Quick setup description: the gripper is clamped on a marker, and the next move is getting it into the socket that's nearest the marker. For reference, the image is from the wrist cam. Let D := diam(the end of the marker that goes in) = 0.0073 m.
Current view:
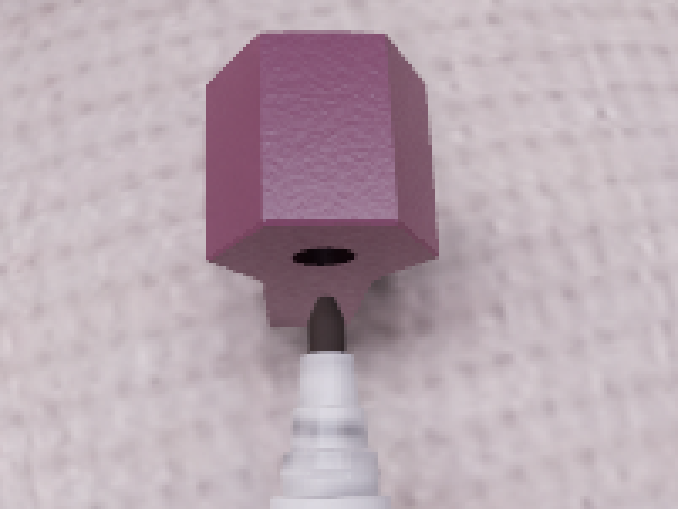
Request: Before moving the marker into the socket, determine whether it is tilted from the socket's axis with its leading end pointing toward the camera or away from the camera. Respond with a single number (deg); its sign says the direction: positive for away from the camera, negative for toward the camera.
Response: 1

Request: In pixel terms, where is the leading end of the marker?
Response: (325, 296)

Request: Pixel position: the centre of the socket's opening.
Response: (323, 257)

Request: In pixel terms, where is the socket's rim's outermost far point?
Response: (323, 265)

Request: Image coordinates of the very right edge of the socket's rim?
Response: (355, 256)

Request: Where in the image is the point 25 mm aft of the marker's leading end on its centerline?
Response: (330, 483)

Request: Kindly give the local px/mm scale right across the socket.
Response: 7.4

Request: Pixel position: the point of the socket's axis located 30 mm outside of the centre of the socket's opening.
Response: (331, 473)

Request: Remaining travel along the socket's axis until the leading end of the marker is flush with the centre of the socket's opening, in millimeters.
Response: 6.3 mm

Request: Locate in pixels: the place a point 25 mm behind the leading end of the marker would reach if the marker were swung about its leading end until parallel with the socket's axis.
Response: (332, 483)

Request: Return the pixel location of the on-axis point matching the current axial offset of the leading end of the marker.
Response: (325, 300)

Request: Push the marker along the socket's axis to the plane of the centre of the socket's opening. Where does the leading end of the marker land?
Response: (324, 251)
